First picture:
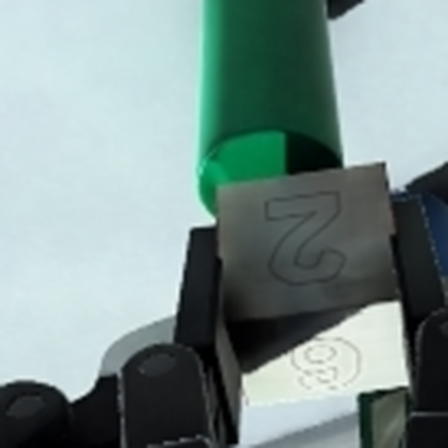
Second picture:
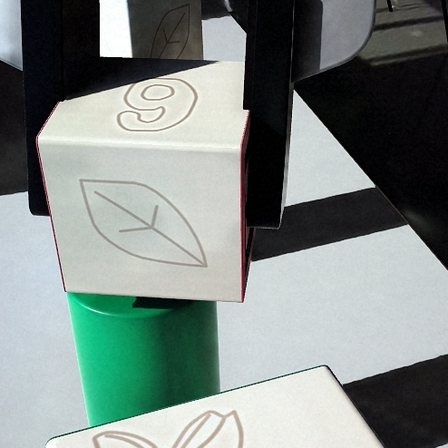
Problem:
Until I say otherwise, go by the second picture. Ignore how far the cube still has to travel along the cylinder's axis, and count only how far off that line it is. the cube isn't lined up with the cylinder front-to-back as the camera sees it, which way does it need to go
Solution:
back, away from the camera
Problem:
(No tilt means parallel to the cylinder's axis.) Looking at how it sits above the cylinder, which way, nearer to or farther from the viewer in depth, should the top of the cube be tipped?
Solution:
Away from the viewer
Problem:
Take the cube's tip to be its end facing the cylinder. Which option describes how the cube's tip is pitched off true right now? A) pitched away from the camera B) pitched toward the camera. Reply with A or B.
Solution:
A
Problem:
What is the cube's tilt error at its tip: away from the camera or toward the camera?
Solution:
The tip is off by 5° away from the camera.
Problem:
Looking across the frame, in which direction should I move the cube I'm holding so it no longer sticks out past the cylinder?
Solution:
To the left.
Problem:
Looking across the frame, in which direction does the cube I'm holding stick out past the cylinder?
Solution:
To the right.
